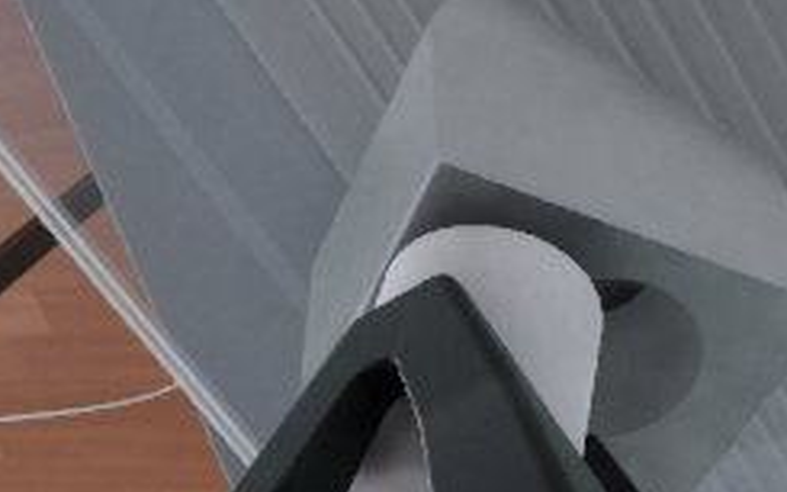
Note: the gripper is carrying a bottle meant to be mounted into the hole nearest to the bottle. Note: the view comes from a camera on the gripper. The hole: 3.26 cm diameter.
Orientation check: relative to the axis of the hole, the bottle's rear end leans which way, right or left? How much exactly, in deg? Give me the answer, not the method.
Left, 14.9 degrees

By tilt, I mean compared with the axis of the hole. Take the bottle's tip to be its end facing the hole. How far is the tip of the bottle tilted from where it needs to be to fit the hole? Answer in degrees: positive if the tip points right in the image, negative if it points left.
+14.9°

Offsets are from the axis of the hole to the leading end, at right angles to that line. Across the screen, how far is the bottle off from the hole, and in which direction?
13 mm to the left

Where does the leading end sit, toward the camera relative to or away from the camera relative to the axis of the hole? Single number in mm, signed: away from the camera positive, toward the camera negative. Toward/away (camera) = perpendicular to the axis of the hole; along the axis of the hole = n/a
-19

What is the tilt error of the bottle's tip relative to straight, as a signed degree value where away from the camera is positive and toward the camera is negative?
-6.2°

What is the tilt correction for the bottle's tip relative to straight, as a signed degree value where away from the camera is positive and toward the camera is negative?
+6.2°

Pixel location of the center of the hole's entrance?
(598, 363)

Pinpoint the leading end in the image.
(494, 300)

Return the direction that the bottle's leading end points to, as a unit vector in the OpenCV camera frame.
[0.12, -0.69, 0.72]

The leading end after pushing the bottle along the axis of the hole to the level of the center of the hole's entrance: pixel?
(492, 277)
